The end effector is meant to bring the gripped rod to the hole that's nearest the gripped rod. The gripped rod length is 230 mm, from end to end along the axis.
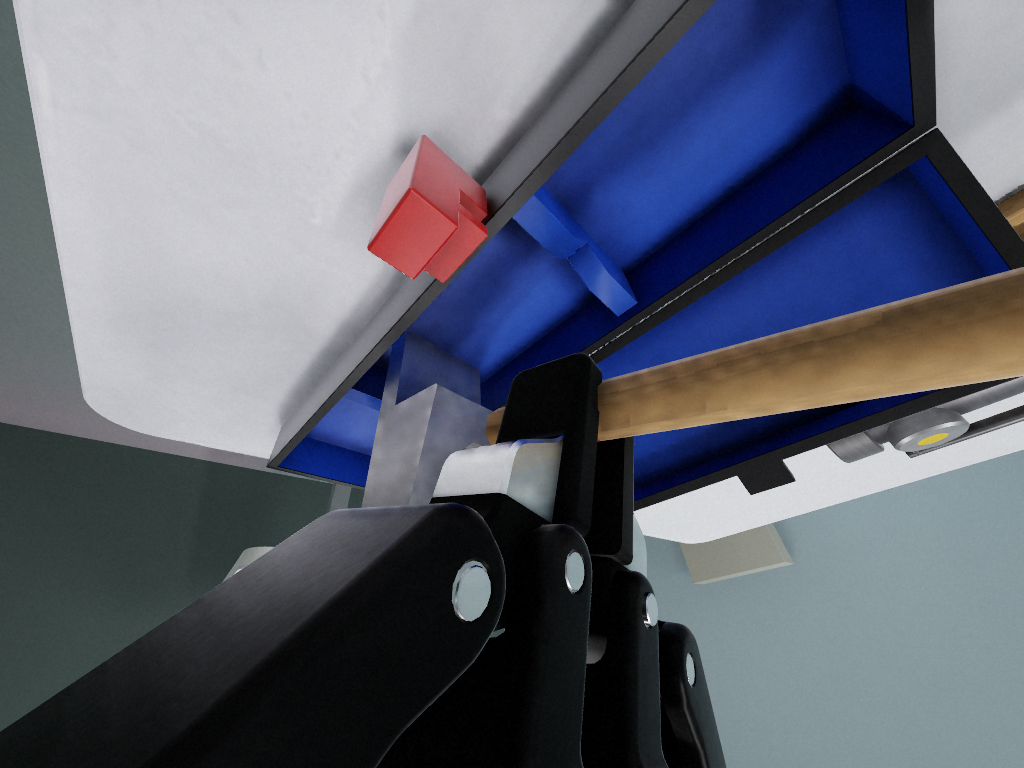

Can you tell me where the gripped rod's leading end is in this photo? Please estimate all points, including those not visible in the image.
(499, 432)

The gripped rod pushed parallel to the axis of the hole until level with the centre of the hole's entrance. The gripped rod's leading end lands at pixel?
(471, 441)

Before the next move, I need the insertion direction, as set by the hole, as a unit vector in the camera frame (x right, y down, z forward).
[-0.69, 0.30, 0.66]

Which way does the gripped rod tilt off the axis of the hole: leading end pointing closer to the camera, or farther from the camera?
Closer

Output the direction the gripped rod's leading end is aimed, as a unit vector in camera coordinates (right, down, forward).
[-0.75, 0.24, 0.61]

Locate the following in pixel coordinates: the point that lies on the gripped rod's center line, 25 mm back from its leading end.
(579, 415)

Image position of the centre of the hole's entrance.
(477, 466)

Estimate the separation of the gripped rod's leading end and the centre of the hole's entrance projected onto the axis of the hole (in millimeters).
12.7

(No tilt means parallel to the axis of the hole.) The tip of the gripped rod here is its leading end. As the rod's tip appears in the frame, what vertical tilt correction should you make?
Tip tilted down

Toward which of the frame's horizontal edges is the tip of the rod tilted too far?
Toward the top edge

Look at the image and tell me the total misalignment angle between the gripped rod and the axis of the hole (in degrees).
6

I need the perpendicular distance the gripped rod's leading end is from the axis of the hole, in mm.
7.5
